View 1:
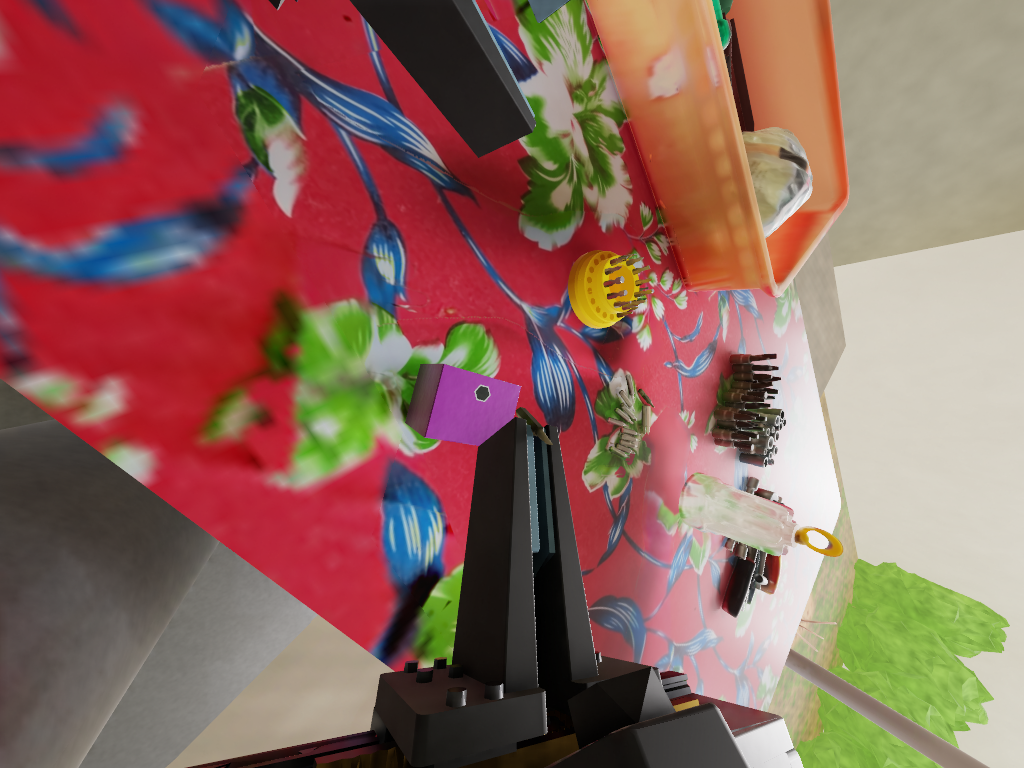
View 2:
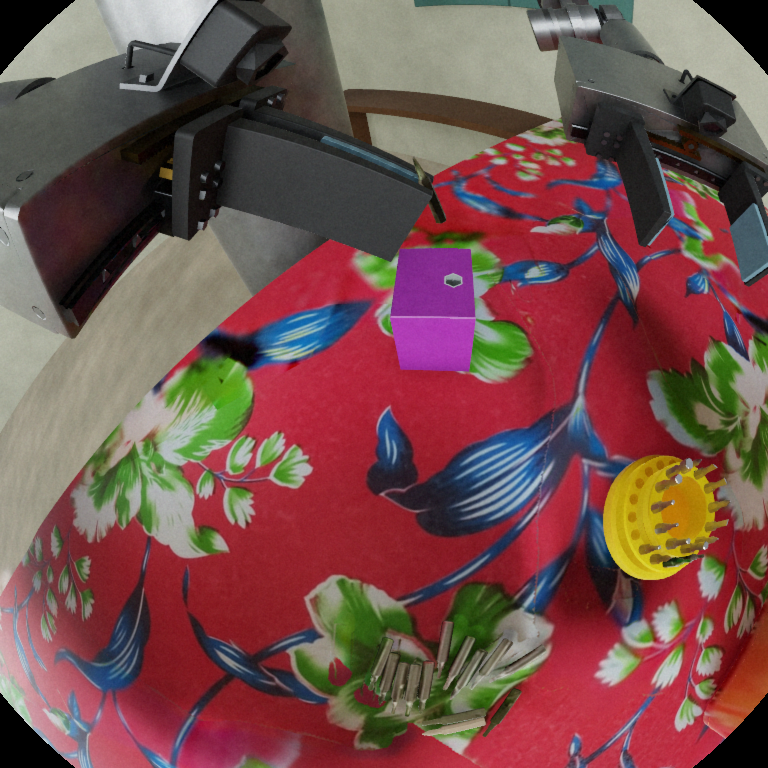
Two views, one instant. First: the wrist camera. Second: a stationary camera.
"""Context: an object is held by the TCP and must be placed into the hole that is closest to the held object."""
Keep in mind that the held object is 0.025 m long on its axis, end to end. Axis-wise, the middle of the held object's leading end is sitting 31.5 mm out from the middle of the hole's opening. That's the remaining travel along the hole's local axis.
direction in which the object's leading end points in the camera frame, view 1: [-0.33, -0.32, 0.89]

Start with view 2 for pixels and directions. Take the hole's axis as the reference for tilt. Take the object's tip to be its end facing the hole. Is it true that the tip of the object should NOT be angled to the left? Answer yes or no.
no

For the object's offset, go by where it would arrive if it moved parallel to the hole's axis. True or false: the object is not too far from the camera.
True
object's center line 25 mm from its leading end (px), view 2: (413, 157)
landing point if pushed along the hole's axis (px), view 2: (443, 284)
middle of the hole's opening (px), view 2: (453, 280)
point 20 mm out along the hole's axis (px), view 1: (503, 397)
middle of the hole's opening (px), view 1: (482, 393)
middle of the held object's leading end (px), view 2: (441, 220)
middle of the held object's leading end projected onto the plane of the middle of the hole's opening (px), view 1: (485, 402)
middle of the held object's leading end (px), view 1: (520, 411)
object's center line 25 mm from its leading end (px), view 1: (549, 443)

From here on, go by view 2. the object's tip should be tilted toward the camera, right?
no
